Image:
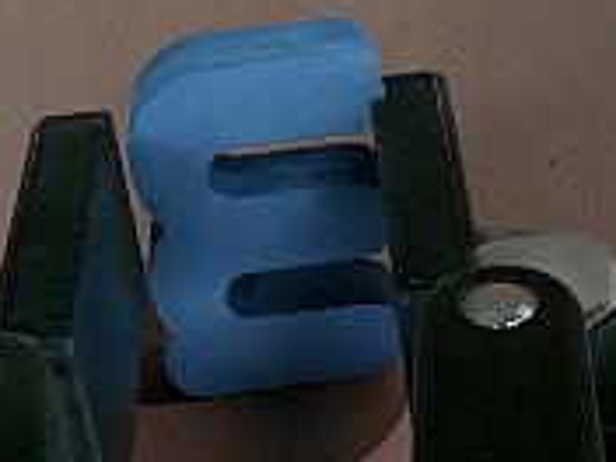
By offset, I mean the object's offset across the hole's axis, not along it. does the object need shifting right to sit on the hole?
no

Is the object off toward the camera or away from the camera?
toward the camera

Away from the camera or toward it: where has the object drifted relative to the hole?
Toward it
